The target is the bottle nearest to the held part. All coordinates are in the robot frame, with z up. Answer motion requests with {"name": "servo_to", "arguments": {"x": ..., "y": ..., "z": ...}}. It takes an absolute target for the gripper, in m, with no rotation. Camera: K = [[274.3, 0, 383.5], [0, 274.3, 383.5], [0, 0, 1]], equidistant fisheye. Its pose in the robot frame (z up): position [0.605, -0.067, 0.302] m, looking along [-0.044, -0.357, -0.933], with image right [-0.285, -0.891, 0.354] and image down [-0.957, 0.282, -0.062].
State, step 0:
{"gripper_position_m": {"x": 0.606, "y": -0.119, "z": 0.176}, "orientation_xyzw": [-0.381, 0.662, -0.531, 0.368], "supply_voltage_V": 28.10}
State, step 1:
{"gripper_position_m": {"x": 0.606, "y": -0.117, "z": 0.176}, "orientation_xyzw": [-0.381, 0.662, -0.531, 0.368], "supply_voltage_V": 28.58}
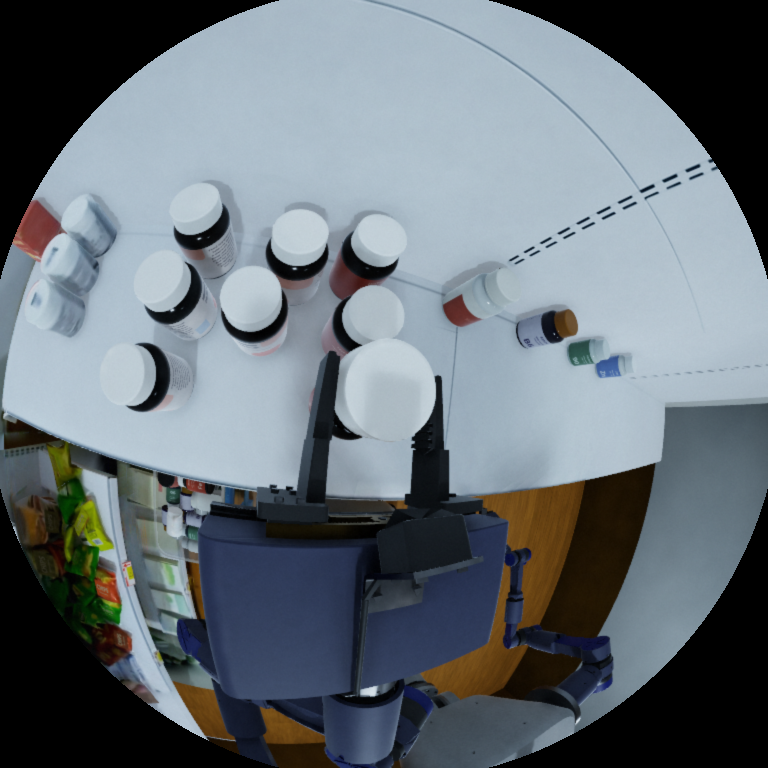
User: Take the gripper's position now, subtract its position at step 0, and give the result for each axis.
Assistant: {"x": 0.000, "y": 0.002, "z": 0.000}
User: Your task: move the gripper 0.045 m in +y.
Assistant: {"name": "servo_to", "arguments": {"x": 0.606, "y": -0.072, "z": 0.176}}
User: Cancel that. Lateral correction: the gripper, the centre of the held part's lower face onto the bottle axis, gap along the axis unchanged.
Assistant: {"name": "servo_to", "arguments": {"x": 0.595, "y": -0.123, "z": 0.176}}
